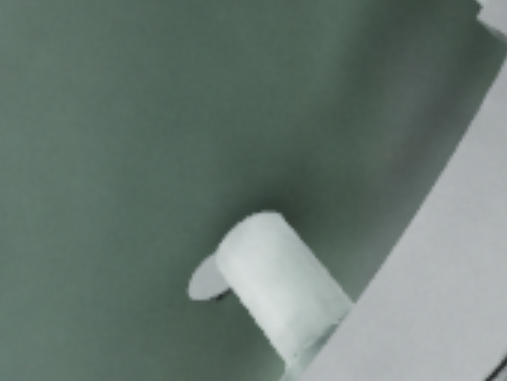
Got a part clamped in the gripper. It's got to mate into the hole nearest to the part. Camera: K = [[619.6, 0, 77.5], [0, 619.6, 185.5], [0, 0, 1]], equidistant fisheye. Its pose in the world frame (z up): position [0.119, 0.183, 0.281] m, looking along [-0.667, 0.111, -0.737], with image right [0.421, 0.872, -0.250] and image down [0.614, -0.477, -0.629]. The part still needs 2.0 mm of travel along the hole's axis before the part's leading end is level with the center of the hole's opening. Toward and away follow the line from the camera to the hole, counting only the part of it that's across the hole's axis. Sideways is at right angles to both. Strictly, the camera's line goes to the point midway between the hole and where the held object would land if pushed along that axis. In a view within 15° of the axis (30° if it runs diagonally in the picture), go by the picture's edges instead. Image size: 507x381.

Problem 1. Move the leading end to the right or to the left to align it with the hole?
left

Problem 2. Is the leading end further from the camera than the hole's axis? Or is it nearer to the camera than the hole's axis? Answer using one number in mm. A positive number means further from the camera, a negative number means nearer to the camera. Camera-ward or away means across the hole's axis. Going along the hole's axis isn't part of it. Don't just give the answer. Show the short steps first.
Leading end at [247, 238], hole at [221, 274]
Gap along the axis ≈ 2.0 mm
Pushed straight in, it lands at [239, 229]
Its miss has a component of 21.6 px nearer to the camera
Scale that way ≈ 3.93 px/mm
Offset = 21.6 / 3.93 = 5.5 mm
=> -5.5

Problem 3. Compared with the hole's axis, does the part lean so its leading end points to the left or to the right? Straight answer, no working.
right

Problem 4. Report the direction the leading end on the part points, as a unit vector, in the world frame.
[-1.00, 0.02, 0.05]

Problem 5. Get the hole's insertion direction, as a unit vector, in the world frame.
[-1.00, 0.00, -0.10]

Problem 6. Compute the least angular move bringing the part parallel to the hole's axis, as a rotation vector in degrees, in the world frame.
[0, -9, 1]

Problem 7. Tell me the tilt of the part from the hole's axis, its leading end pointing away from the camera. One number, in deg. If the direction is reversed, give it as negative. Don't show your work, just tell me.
-8

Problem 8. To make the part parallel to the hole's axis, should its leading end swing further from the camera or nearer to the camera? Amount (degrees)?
8° further
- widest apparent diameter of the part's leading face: 81 px
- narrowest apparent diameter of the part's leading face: 35 px
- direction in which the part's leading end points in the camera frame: [-0.41, -0.66, 0.63]
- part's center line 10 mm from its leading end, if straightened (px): [291, 286]
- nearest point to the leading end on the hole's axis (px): [229, 283]
